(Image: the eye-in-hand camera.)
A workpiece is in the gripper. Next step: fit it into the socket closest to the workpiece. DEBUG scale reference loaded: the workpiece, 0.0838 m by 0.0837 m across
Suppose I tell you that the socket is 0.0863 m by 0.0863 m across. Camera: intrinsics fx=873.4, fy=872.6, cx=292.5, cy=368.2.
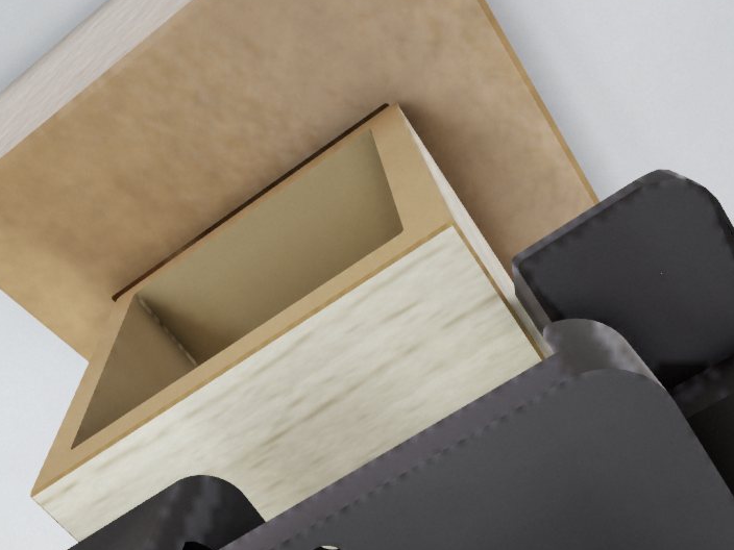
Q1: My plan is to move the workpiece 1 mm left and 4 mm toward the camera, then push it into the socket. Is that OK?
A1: Not yet. That move goes the wrong way. Tilt the workpiece's rear end 2° right and 12° away from the camera, pivoting on its leading end. Shift the workpiece 1 mm left and 4 mm away from the camera. Then push it straight in.
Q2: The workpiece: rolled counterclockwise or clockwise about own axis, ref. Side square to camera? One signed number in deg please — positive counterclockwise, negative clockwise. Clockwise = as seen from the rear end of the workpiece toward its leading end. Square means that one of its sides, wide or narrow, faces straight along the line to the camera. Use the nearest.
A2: 28
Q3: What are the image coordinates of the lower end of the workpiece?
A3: (345,332)
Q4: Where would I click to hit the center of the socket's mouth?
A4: (337,315)
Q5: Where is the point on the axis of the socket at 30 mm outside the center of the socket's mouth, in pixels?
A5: (352,387)
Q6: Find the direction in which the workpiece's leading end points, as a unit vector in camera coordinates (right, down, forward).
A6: [0.00, -0.47, 0.88]
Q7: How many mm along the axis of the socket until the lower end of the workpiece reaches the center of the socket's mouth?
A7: 13 mm
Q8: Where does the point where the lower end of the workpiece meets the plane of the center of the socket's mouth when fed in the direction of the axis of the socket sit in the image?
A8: (339,303)
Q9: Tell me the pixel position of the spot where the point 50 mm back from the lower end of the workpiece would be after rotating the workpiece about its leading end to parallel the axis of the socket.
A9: (375,473)
